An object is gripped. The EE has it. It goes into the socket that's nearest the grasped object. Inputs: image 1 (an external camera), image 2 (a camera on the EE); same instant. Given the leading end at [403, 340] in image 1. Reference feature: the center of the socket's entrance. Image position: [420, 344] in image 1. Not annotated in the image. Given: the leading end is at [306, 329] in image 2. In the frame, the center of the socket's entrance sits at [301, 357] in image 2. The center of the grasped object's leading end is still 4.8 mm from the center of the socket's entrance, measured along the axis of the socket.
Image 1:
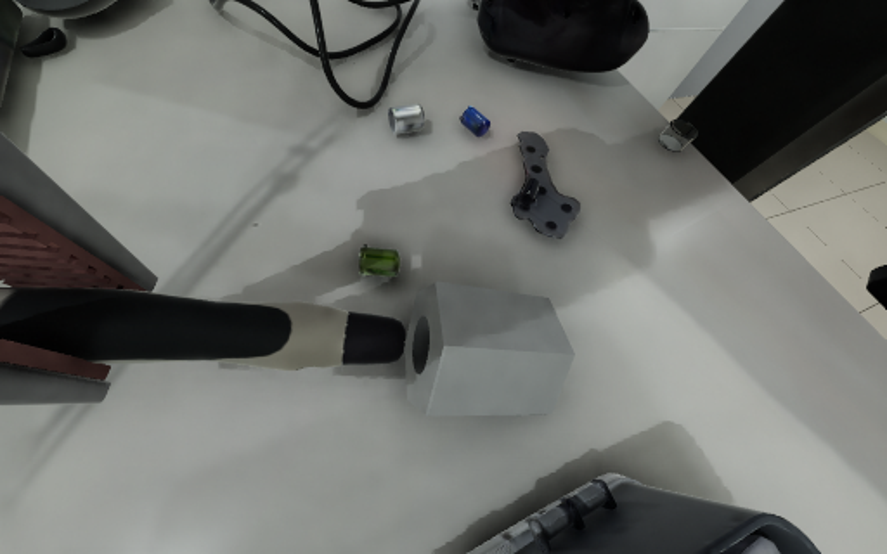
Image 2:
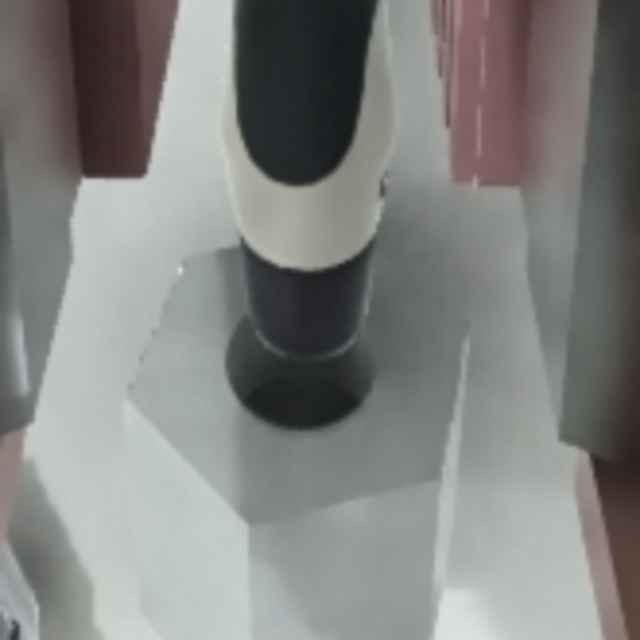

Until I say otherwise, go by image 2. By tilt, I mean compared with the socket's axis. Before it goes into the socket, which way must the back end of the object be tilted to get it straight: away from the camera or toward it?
The back end must be tilted 4° toward the camera.
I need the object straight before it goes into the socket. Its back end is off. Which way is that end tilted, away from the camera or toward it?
Away from the camera.
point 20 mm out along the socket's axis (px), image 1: [344, 339]
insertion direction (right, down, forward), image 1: [0.93, 0.14, 0.33]
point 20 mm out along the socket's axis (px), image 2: [302, 216]
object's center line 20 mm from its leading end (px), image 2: [307, 173]
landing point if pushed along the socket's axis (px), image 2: [306, 362]
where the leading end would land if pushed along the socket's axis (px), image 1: [420, 342]
